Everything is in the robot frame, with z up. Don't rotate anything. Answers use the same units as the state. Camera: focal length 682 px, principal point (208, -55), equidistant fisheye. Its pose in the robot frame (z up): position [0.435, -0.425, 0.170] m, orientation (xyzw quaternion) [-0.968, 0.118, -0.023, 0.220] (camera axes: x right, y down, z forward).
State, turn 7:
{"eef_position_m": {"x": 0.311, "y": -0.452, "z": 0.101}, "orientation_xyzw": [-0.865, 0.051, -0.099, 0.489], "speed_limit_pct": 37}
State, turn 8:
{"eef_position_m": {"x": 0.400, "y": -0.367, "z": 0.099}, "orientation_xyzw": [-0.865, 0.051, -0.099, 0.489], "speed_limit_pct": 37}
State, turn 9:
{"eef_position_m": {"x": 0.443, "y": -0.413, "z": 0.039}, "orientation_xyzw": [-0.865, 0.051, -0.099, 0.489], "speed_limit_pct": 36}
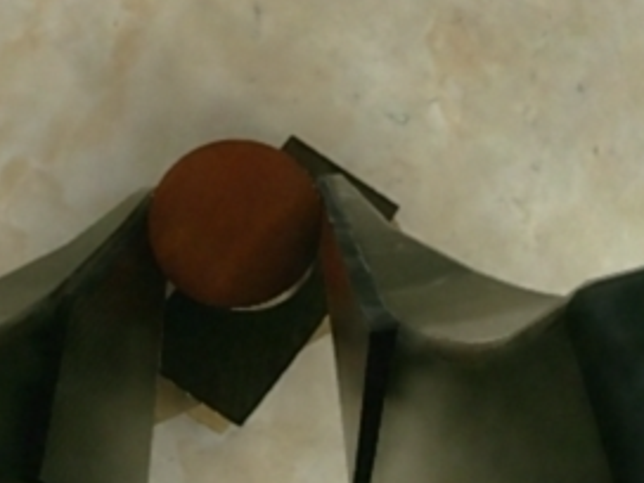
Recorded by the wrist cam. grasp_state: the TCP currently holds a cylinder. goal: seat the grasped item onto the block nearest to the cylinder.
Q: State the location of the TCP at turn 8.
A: {"x": 0.400, "y": -0.367, "z": 0.099}
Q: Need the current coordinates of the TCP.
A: {"x": 0.443, "y": -0.413, "z": 0.039}
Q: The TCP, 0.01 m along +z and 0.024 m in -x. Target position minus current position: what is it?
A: {"x": -0.024, "y": 0.000, "z": 0.010}
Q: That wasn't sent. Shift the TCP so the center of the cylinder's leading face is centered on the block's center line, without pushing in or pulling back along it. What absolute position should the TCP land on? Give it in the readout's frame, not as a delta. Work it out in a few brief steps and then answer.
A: Now at {"x": 0.443, "y": -0.413, "z": 0.039}
Move by {"x": 0.002, "y": -0.010, "z": 0.000}
x: 0.443 + 0.002 = 0.445
y: -0.413 - 0.010 = -0.423
z: 0.039 + 0.000 = 0.039
Answer: {"x": 0.445, "y": -0.423, "z": 0.039}
